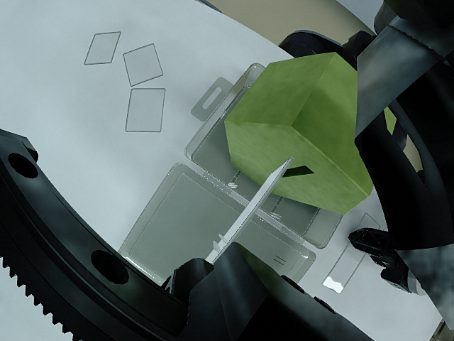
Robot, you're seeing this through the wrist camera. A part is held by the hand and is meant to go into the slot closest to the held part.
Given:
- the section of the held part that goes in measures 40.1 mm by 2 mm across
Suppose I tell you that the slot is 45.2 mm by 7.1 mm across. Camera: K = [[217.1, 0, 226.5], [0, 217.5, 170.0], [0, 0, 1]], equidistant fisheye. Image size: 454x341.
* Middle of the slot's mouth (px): x=291, y=172
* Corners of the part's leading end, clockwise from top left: x=269, y=173, x=291, y=156, x=294, y=158, x=272, y=175
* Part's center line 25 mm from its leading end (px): x=255, y=201
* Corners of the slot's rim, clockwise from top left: x=274, y=171, x=305, y=165, x=314, y=173, x=282, y=177
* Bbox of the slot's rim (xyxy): [274, 165, 314, 177]
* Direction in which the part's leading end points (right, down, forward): [0.61, -0.76, 0.23]
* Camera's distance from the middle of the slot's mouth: 13.5 cm
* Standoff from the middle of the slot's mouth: 0.0033 m
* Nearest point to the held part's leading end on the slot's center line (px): x=289, y=176
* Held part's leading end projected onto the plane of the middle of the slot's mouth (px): x=283, y=162

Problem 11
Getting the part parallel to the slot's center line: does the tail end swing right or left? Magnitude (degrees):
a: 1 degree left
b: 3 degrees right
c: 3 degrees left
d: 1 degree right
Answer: b

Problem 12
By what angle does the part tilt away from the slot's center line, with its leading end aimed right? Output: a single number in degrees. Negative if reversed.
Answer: +3

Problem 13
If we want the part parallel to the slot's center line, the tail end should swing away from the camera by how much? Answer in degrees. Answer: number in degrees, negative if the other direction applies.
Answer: +6

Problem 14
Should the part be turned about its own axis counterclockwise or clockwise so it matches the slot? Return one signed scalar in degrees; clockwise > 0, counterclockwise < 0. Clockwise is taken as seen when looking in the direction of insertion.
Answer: +8

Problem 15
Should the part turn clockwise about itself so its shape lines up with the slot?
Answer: Yes

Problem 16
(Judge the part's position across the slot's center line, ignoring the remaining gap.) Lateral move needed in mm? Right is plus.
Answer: 7.5 mm

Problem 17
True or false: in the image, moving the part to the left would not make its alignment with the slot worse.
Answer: False

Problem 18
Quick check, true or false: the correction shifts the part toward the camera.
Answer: False

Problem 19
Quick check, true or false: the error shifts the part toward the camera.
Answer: True

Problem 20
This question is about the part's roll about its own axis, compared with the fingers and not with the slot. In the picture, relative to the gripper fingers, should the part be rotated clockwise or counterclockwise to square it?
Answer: It should be rotated clockwise.
